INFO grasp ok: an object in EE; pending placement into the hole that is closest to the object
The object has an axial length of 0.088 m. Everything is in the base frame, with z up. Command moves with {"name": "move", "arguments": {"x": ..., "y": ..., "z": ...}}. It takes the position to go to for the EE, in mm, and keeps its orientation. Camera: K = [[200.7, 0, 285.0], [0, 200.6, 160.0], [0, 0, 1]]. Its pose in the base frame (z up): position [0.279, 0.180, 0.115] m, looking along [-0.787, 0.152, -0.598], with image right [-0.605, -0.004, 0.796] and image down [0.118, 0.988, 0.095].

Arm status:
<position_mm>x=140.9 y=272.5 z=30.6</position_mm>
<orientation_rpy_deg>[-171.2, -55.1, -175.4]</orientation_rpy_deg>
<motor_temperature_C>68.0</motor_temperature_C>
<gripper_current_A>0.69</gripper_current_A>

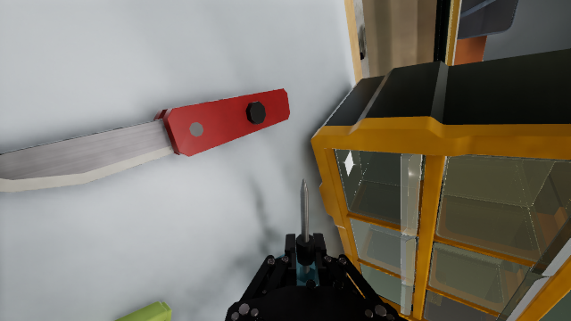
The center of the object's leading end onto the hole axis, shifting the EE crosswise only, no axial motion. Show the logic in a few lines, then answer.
Now at x=140.9 y=272.5 z=30.6
Move by x=0.0 y=0.0 z=-0.2
x: 140.9 + 0.0 = 140.9
y: 272.5 + 0.0 = 272.5
z: 30.6 - 0.2 = 30.4
=> {"name": "move", "arguments": {"x": 140.9, "y": 272.5, "z": 30.4}}
